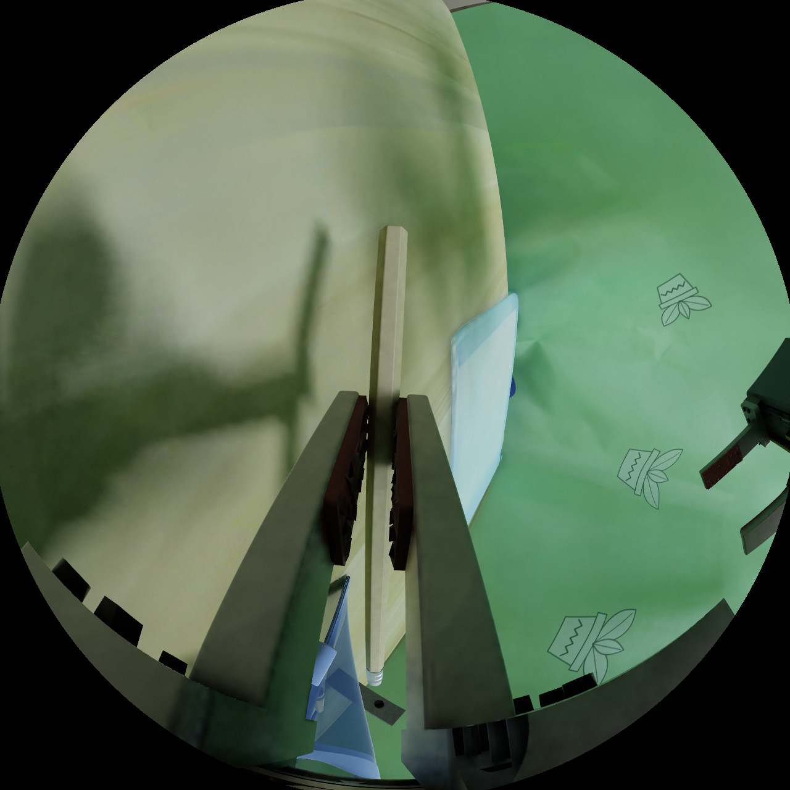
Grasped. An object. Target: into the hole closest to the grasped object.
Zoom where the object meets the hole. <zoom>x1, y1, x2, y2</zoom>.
<zoom>350, 640, 450, 740</zoom>
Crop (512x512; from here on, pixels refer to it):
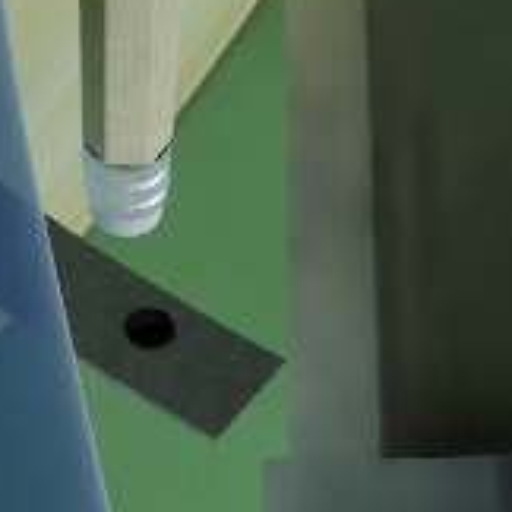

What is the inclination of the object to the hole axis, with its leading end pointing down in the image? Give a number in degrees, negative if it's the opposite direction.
+16

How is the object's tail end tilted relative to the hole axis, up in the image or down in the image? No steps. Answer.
up

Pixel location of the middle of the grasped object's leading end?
[125, 211]

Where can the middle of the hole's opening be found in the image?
[149, 327]

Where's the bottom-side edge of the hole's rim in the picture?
[148, 348]

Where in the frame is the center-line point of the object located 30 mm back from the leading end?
[128, 76]

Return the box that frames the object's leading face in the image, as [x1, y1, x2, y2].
[89, 185, 161, 239]

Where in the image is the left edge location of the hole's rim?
[123, 326]

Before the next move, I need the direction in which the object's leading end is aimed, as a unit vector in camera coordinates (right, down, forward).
[-0.05, 0.99, 0.09]

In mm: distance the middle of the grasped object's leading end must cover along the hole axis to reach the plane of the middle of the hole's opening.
Can't tell exactly when looking along the axis: probably 114 to 145 mm. A side view would settle it.

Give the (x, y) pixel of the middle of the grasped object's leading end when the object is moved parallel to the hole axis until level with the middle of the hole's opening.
[147, 330]

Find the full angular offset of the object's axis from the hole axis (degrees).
16°
